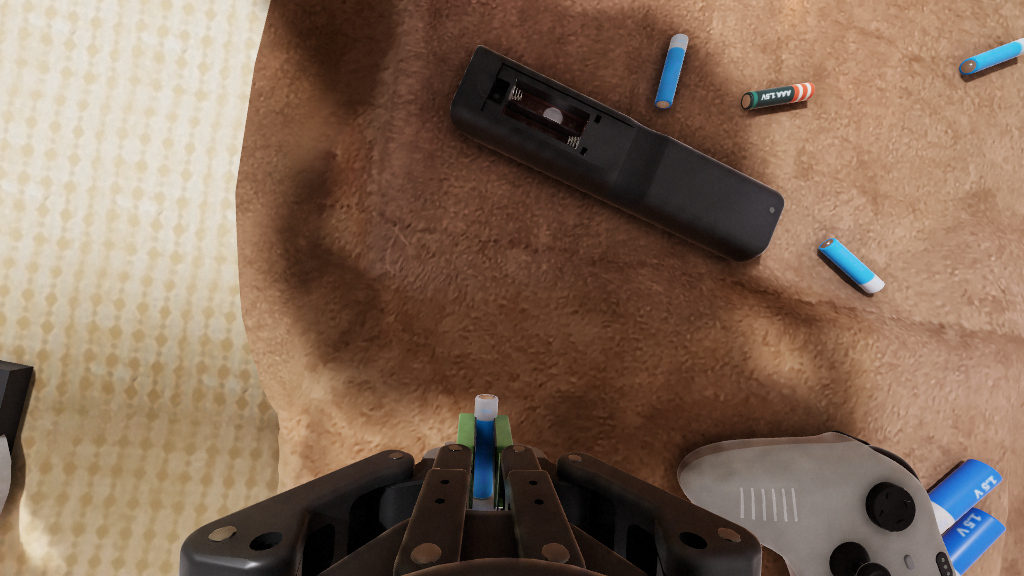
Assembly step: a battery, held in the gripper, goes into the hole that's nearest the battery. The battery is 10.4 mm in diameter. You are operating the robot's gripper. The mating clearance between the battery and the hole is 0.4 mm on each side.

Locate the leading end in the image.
[481, 495]

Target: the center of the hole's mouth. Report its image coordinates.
[481, 493]

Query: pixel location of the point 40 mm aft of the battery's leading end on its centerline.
[486, 406]

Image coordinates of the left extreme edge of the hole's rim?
[469, 493]

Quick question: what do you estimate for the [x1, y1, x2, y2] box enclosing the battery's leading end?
[469, 489, 492, 501]

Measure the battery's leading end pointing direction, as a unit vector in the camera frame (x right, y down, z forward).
[-0.06, 1.00, -0.02]

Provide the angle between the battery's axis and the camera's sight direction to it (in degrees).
61.9°

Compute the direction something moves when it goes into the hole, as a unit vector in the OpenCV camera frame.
[-0.08, 1.00, -0.01]

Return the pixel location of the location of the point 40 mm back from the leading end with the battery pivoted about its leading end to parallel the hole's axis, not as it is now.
[487, 406]

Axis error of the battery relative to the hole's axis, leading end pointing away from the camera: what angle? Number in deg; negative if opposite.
-0.3

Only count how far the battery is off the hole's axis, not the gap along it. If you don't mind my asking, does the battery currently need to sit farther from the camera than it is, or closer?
farther

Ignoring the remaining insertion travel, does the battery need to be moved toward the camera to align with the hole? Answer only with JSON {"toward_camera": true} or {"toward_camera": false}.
{"toward_camera": false}
